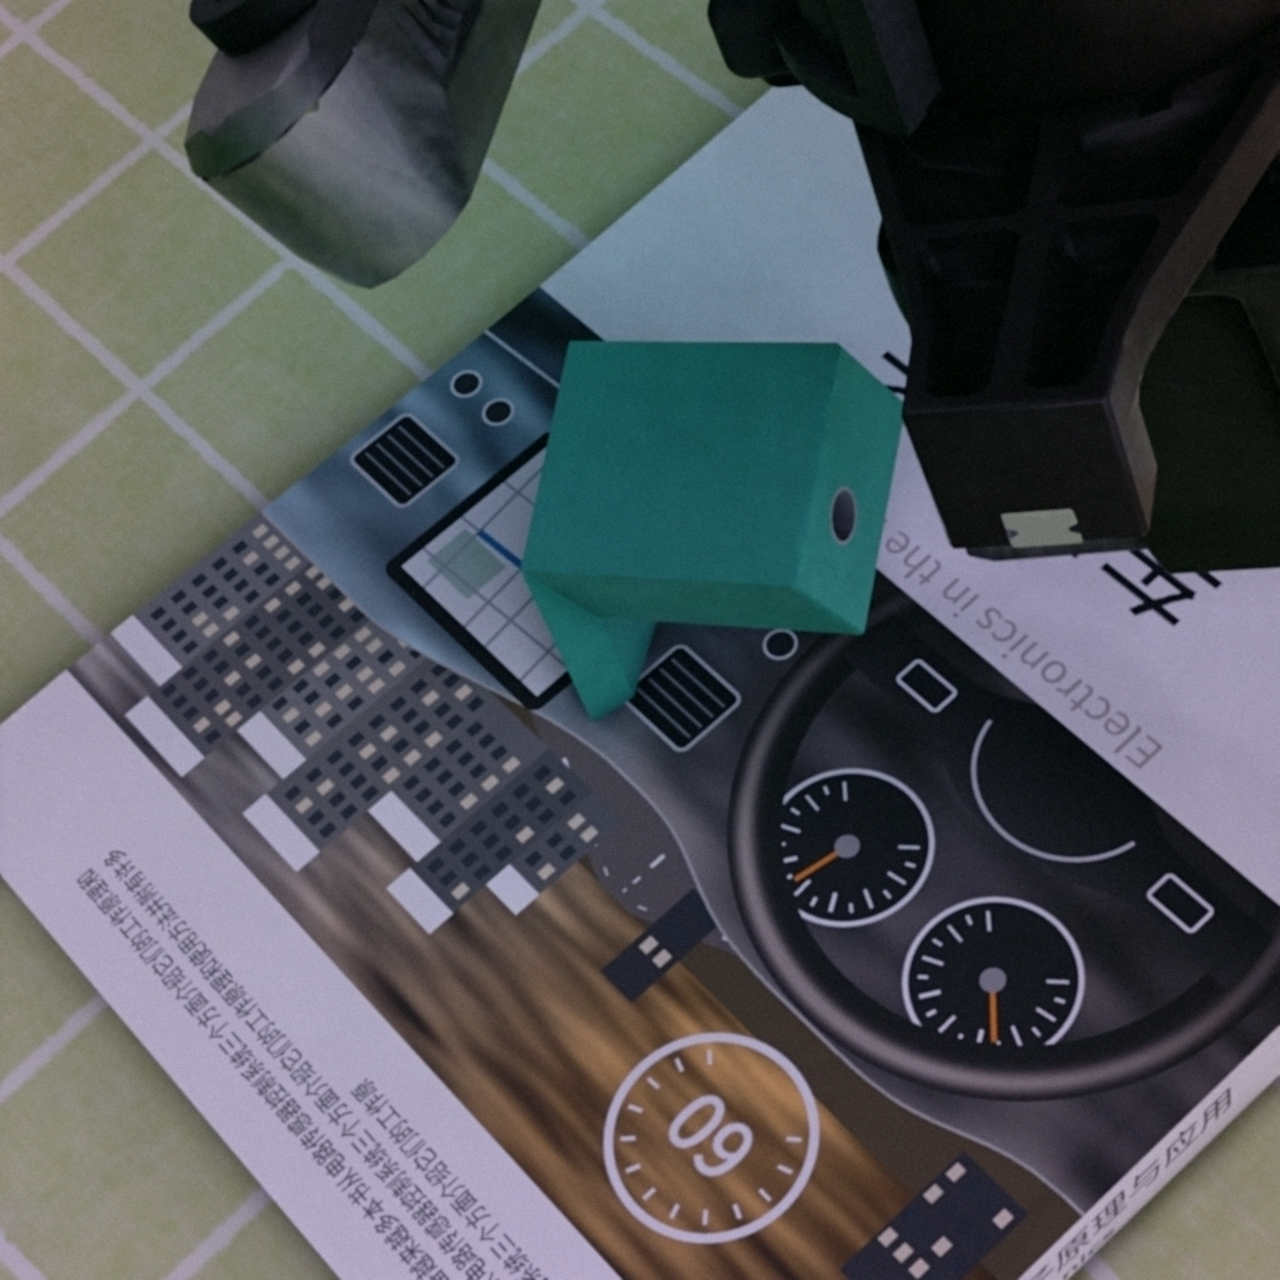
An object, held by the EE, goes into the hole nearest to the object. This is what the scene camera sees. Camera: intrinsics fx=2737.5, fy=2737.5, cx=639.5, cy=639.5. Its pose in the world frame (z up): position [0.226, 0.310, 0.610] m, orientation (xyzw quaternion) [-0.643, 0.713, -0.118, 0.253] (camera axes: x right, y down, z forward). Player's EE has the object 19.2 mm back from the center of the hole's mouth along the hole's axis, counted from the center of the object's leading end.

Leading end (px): (968, 541)
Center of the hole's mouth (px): (843, 515)
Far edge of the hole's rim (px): (855, 516)
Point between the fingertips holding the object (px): (1236, 514)
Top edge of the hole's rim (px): (844, 490)
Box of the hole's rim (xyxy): [832, 490, 854, 540]
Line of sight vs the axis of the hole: 63°
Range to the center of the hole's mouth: 38.7 cm
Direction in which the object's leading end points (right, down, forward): [-0.92, 0.07, 0.40]
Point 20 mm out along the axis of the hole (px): (974, 521)
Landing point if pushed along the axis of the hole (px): (843, 536)
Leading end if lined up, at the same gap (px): (969, 520)

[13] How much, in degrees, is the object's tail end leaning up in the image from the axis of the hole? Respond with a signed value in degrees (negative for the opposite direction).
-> 7

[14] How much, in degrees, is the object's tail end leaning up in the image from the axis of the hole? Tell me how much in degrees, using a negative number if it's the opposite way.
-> 7

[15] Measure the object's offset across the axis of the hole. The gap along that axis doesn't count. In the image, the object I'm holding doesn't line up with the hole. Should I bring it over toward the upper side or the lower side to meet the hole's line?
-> upper

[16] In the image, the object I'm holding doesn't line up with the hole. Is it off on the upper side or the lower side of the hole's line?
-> lower

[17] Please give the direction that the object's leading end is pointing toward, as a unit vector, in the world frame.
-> [0.19, 0.97, -0.18]

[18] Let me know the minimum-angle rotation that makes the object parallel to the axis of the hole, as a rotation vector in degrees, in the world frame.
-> [-3, -1, -10]

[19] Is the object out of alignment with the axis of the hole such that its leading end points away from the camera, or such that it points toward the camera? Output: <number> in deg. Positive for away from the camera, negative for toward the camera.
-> -7

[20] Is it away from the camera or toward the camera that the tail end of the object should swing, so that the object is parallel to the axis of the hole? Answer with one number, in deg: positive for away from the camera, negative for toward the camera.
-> -7

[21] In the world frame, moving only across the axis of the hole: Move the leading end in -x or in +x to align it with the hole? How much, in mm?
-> 2 mm +x
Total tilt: 10°
